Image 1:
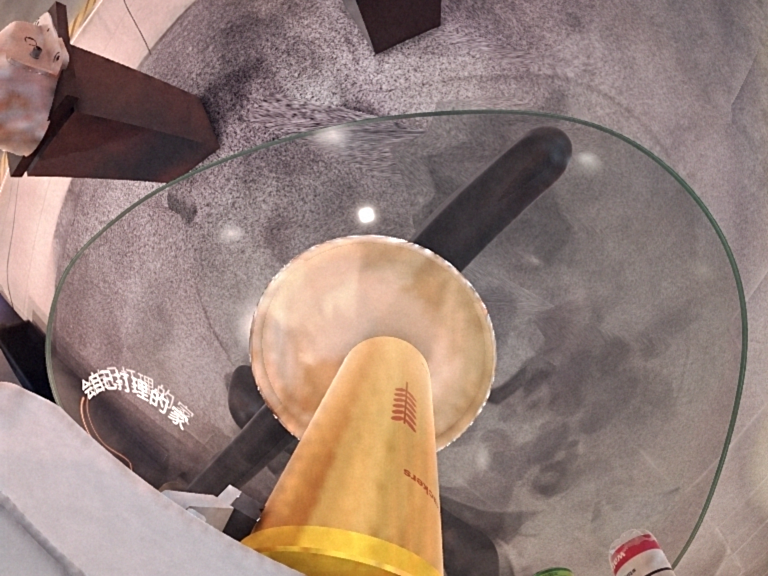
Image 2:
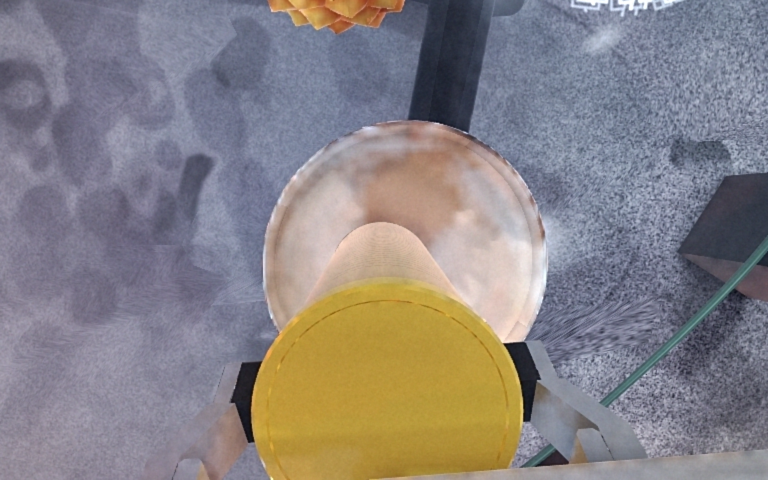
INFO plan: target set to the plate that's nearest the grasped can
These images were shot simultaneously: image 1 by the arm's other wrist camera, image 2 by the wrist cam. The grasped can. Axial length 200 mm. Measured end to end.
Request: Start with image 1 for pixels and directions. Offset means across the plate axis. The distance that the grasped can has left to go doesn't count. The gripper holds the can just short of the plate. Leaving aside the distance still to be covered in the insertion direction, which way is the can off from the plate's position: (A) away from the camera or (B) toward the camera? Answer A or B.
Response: A
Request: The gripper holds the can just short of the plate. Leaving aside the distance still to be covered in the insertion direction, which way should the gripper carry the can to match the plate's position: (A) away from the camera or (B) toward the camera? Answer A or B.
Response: B
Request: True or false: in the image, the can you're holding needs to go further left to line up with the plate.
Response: True
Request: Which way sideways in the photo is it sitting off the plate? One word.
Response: right
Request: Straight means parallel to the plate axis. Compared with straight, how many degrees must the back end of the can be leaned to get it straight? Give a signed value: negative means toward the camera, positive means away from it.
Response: +2.5°
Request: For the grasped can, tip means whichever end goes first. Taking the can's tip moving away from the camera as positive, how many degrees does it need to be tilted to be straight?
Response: -2.5°
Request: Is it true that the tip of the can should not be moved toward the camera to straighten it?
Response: No
